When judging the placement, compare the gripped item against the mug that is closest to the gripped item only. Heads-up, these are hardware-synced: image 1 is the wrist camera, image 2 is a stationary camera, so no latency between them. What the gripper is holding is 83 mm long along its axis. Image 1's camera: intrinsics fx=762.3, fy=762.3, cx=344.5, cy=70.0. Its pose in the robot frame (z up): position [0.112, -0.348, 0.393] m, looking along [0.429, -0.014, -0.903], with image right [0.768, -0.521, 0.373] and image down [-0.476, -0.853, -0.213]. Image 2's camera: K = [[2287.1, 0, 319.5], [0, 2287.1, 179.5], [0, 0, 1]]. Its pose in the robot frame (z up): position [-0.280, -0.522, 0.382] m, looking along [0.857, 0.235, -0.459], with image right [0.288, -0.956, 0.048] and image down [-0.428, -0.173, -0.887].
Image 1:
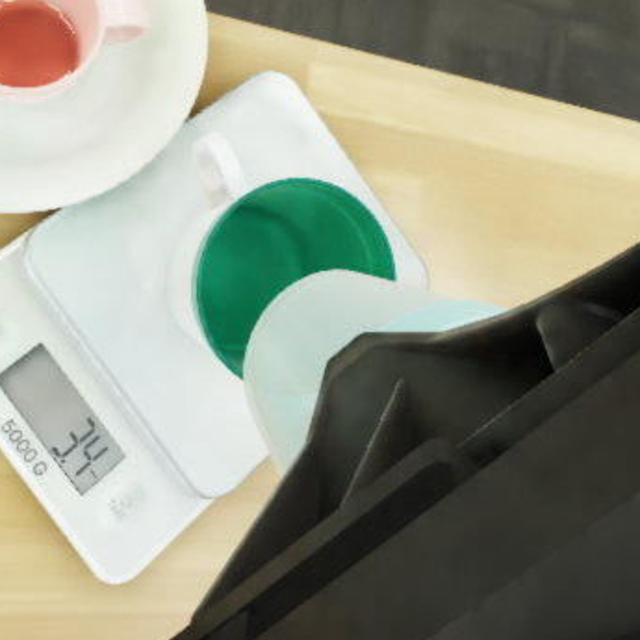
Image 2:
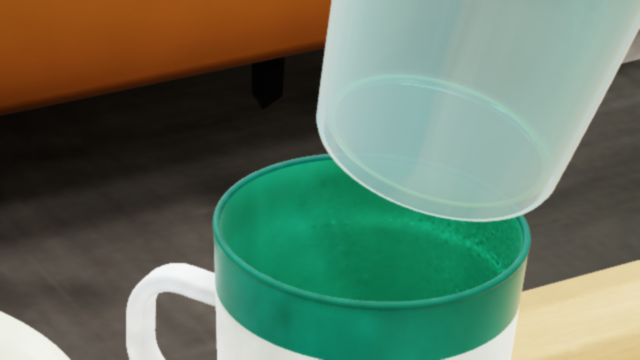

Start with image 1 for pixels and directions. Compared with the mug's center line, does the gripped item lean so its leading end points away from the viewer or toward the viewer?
toward
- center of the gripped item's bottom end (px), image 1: (325,357)
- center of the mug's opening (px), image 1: (302,283)
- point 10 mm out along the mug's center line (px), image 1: (311,284)
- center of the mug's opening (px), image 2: (371,223)
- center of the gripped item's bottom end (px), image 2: (435,149)
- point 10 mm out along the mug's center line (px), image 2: (374,186)
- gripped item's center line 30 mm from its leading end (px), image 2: (472,36)
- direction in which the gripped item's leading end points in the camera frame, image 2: [-0.24, 0.80, 0.54]
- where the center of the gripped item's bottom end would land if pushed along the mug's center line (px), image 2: (426,262)
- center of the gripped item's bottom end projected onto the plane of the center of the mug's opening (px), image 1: (296,346)
